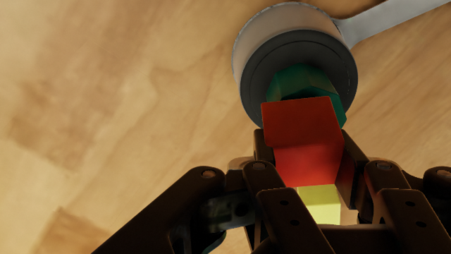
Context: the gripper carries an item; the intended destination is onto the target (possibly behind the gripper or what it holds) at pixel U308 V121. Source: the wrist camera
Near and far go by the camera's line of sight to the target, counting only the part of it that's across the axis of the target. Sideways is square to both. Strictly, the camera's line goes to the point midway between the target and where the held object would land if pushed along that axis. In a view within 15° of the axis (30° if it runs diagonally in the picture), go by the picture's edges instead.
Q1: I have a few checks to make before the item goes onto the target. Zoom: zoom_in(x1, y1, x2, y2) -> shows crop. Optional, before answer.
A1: zoom_in(230, 30, 430, 230)
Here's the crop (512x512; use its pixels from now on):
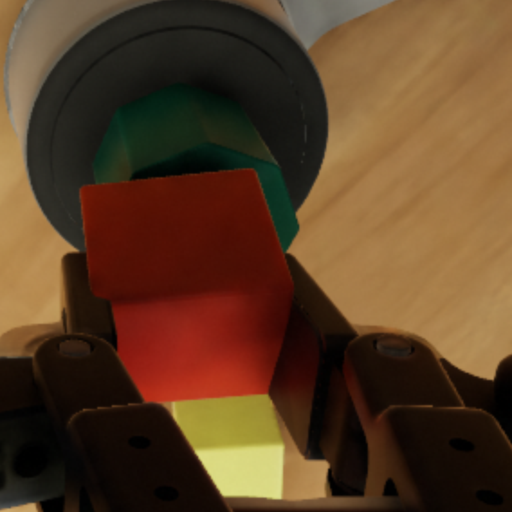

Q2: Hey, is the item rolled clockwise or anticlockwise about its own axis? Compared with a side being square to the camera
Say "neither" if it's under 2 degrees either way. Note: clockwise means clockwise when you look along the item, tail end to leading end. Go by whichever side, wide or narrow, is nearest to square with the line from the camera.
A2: Clockwise

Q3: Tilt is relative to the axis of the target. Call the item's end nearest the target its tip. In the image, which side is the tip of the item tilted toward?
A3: Right

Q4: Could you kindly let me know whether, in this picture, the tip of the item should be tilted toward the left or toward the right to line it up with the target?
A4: The tip should be tilted toward the left.

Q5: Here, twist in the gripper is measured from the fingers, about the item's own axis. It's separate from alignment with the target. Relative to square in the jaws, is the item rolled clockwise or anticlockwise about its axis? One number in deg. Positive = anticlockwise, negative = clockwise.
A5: 7.3

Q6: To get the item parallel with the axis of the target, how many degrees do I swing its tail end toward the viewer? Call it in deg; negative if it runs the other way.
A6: 11.5

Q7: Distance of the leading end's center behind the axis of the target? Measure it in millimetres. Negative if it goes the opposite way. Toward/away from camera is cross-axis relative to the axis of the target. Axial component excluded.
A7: -5.3
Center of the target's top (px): (201, 233)
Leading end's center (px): (167, 230)
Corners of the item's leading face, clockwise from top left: (79, 182), (255, 164), (248, 274), (89, 289)
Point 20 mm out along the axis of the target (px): (220, 283)
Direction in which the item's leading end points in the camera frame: [0.02, -0.66, 0.75]
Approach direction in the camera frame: [0.04, -0.49, 0.87]
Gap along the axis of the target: 4.0 mm
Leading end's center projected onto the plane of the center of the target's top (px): (164, 221)
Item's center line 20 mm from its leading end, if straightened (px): (182, 282)
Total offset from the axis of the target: 8.2 mm
